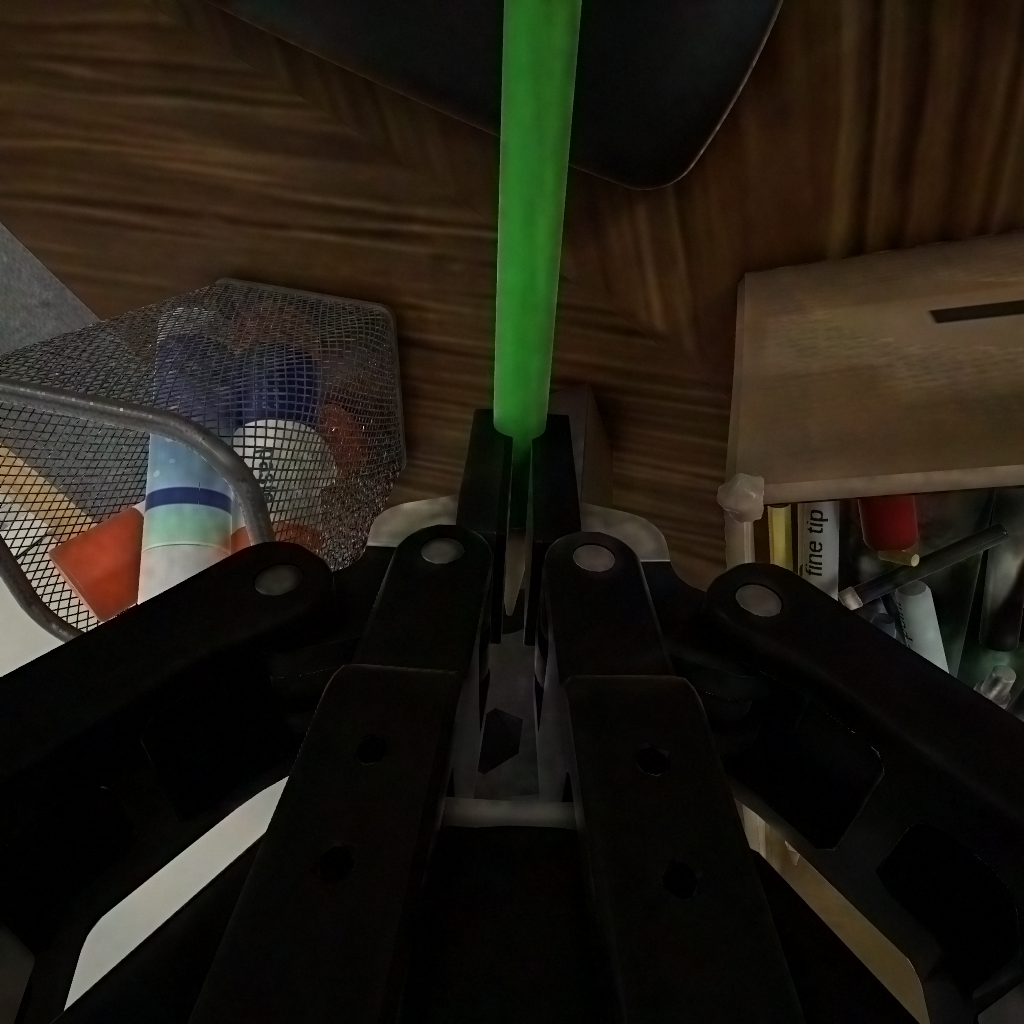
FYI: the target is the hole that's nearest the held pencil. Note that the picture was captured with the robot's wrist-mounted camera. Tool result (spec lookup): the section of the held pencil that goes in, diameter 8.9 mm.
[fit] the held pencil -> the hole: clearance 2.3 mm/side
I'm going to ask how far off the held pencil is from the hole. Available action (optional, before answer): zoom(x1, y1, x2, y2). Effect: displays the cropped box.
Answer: zoom(360, 480, 590, 710)
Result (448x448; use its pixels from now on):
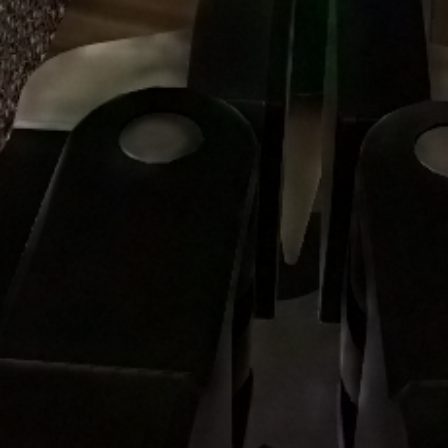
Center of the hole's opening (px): (297, 254)
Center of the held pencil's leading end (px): (291, 260)
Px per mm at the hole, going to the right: 9.0
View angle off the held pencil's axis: 46.5°
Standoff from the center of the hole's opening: 2.9 mm
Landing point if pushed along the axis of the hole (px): (300, 278)
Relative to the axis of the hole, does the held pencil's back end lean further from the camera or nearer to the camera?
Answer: Nearer
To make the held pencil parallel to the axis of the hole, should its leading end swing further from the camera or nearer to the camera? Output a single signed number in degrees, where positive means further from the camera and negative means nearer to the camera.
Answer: -8.5
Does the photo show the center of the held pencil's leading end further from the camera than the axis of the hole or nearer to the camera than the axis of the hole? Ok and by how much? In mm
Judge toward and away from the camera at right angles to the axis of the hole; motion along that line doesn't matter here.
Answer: 3.9 mm nearer
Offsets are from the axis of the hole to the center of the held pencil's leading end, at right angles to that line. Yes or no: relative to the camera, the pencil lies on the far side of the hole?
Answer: No
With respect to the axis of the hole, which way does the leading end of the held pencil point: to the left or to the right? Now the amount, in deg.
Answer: 21.8° left
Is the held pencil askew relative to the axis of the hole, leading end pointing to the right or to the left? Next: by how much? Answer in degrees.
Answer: 21.8° left
